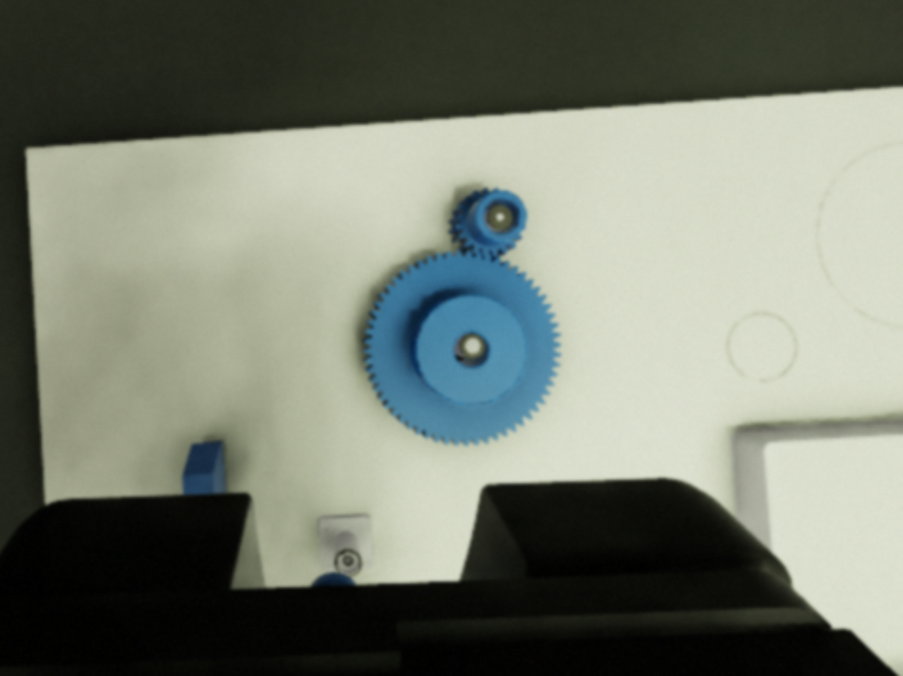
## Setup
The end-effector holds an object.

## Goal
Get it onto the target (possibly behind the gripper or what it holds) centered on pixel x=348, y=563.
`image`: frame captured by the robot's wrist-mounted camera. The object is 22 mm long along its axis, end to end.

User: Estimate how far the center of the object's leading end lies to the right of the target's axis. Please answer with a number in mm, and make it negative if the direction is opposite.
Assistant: -4.9
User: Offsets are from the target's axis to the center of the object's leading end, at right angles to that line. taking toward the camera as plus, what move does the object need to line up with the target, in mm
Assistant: +2.4 mm
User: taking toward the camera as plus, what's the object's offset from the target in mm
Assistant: -2.4 mm
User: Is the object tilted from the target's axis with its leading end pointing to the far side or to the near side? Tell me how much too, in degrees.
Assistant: 4 deg to the near side
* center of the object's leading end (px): x=333, y=596
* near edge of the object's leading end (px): x=331, y=571
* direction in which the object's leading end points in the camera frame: [-0.01, -0.05, 1.00]
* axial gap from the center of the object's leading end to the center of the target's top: 14.4 mm
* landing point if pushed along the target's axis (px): x=332, y=573
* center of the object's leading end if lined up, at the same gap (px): x=350, y=586
